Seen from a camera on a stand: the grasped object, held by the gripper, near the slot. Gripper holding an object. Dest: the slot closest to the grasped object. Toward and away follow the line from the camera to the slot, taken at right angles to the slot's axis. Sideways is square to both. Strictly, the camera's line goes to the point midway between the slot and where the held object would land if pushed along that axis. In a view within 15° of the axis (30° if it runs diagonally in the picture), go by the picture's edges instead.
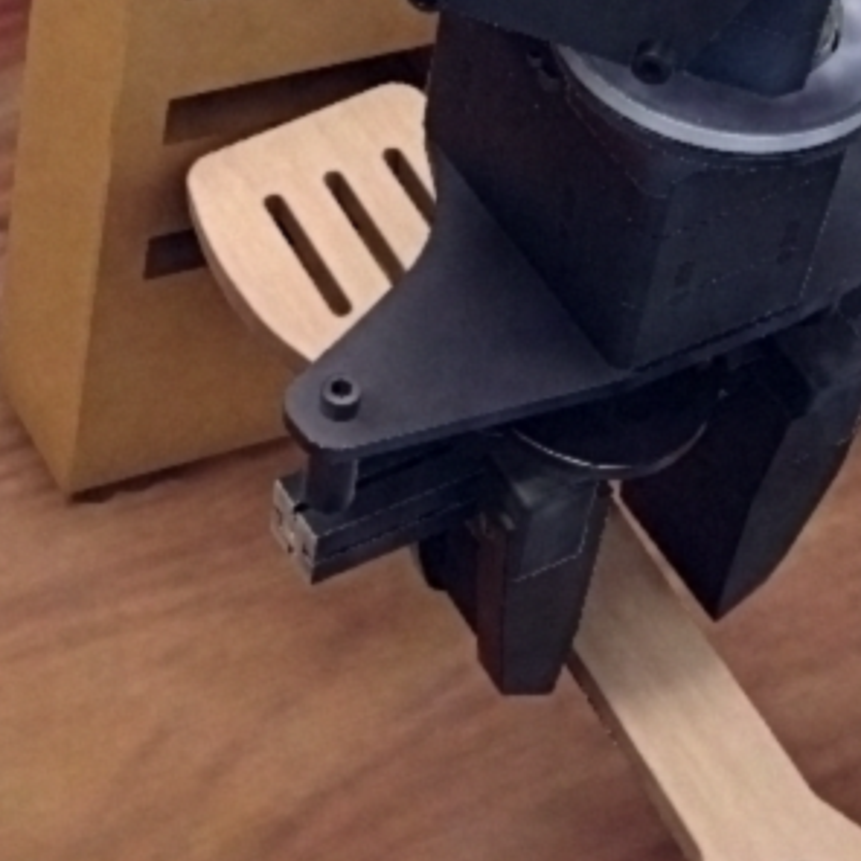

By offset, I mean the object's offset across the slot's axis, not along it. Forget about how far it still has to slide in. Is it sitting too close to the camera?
No
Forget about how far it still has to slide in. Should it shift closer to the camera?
Yes
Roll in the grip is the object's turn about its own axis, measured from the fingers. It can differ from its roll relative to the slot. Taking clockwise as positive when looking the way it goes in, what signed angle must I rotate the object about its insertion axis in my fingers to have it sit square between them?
7°
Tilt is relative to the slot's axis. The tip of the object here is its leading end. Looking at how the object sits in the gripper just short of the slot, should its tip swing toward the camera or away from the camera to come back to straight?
Its tip should swing 7° away from the camera.
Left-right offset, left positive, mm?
4.6 mm
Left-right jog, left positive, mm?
-4.6 mm
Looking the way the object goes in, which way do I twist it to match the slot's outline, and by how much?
Clockwise, 13°
